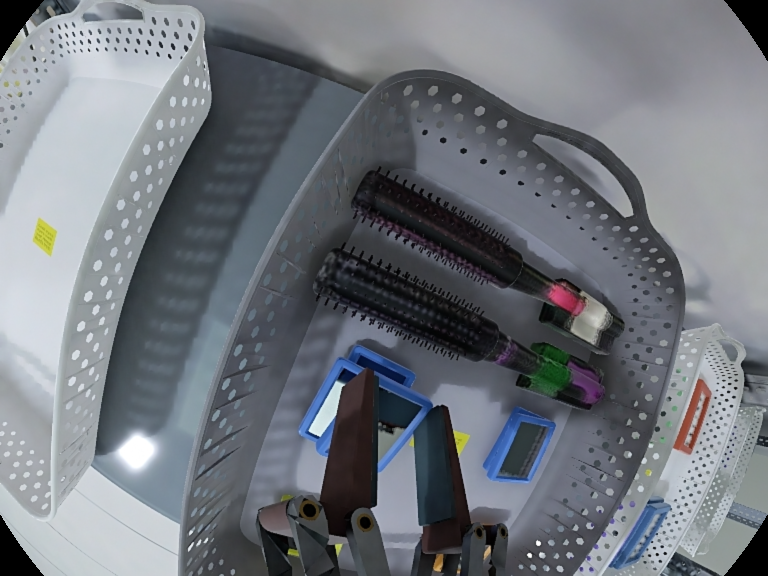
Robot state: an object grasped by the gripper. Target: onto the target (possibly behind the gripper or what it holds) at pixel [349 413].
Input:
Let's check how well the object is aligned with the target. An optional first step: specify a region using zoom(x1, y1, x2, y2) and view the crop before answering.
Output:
zoom(260, 310, 480, 530)
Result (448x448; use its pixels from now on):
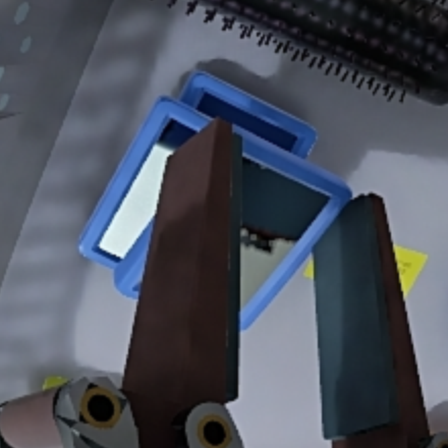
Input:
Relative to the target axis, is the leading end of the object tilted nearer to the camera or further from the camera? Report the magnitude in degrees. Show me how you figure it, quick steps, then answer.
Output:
If it were straight, the object would be seen about 24° from end-on
It's seen about 40° from end-on
Its tail end leans 40 - 24 = 16° further from the camera, so its leading end points nearer to the camera
Final answer: 16° nearer
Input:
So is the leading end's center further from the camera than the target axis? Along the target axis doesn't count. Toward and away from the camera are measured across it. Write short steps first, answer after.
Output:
Leading end at (230, 230), target at (182, 209)
Gap along the axis ≈ 15.3 mm
Pushed straight on, it lands at (221, 210)
Its miss has a component of 12.1 px further from the camera
Scale that way ≈ 3.29 px/mm
Offset = 12.1 / 3.29 = 3.7 mm
Final answer: yes
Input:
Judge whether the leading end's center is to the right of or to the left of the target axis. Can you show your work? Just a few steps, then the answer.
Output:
Leading end at (230, 230), target at (182, 209)
Gap along the axis ≈ 15.3 mm
Pushed straight on, it lands at (221, 210)
Its miss has a component of 36.2 px to the right
Scale that way ≈ 3.59 px/mm
Offset = 36.2 / 3.59 = 10.1 mm
Final answer: right
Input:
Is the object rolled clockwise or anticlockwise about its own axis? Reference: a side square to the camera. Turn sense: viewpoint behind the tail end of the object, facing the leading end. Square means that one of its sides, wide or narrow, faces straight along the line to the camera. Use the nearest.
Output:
anticlockwise
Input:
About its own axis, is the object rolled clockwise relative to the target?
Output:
yes
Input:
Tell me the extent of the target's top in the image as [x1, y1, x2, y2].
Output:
[73, 94, 292, 311]
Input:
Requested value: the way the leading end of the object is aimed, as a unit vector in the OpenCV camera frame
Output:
[-0.29, -0.20, 0.93]
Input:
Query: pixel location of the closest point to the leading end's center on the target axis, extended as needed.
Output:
(188, 230)
